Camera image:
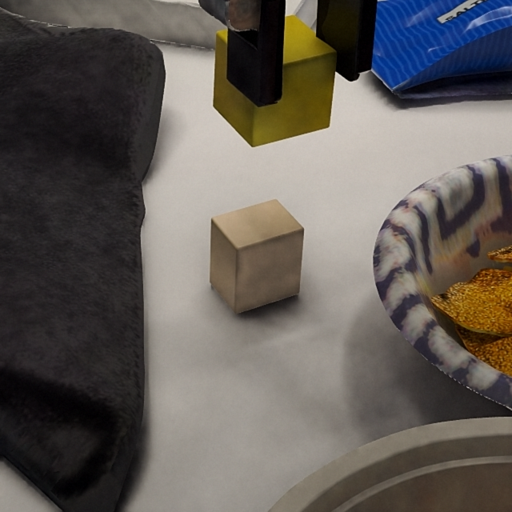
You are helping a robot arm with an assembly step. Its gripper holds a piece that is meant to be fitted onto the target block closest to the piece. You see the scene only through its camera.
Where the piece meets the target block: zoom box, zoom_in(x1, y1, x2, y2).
zoom_in(170, 50, 420, 300)
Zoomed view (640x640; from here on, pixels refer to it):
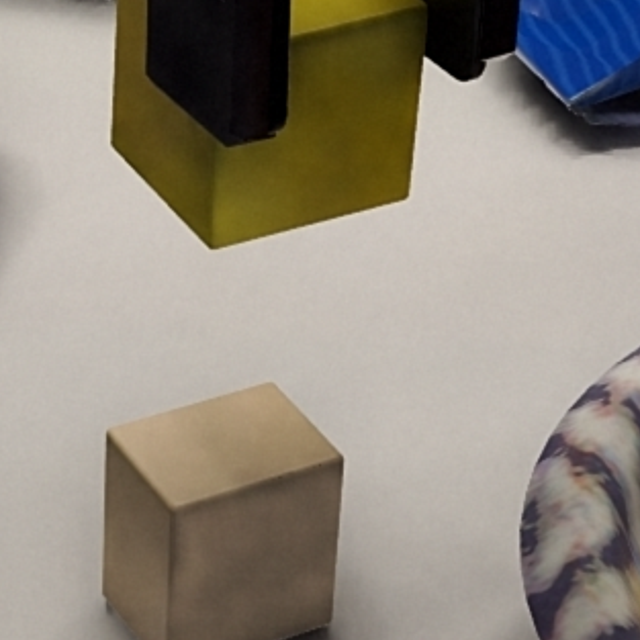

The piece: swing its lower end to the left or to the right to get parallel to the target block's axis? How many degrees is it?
1 deg right

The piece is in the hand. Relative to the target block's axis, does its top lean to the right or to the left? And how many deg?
1 deg right

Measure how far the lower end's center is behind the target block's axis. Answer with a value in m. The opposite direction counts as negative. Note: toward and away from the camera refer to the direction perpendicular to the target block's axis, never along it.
-0.0003

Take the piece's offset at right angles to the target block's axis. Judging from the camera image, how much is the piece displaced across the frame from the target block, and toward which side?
3.9 mm toward the right

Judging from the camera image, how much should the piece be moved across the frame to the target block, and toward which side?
3.9 mm toward the left

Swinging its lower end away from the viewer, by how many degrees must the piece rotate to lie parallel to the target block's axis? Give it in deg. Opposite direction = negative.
-1

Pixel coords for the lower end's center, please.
[258, 174]

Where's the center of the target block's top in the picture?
[224, 441]

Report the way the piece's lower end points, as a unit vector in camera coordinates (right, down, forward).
[-0.03, 0.80, 0.60]

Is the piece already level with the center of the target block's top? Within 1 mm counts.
No

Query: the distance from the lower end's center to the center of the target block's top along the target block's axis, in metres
0.0428

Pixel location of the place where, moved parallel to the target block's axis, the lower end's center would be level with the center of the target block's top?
[253, 443]
